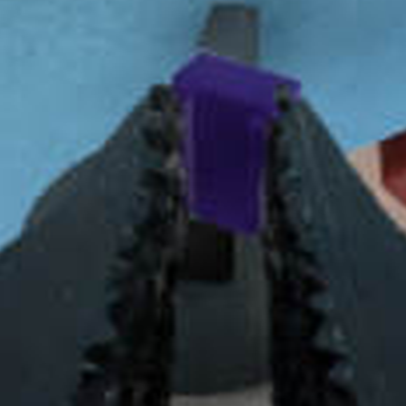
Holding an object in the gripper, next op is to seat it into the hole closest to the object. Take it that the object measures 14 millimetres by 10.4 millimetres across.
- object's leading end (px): (234, 213)
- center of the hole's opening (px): (187, 249)
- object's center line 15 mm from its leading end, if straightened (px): (235, 141)
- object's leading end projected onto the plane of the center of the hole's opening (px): (233, 262)
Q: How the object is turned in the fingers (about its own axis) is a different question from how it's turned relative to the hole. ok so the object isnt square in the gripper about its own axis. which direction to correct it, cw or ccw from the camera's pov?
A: ccw
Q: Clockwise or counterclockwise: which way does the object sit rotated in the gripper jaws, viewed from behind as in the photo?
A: Clockwise
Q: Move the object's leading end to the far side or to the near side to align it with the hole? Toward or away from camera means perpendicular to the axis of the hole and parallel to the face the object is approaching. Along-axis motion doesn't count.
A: far side
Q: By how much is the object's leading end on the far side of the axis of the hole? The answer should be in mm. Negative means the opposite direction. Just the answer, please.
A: -2.6
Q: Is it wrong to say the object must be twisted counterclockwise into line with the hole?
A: No
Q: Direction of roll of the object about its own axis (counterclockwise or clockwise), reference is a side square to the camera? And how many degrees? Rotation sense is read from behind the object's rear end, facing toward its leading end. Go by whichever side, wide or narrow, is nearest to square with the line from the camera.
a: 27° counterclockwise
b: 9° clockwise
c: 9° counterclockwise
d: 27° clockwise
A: d
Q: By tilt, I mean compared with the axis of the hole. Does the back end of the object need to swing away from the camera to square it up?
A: No
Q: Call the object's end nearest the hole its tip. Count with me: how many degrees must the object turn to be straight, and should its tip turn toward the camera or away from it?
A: 5 degrees, away from the camera.
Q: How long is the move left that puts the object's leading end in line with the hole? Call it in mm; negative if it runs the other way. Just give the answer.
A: 6.6
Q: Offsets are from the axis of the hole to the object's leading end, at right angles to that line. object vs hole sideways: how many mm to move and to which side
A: 6.6 mm, left
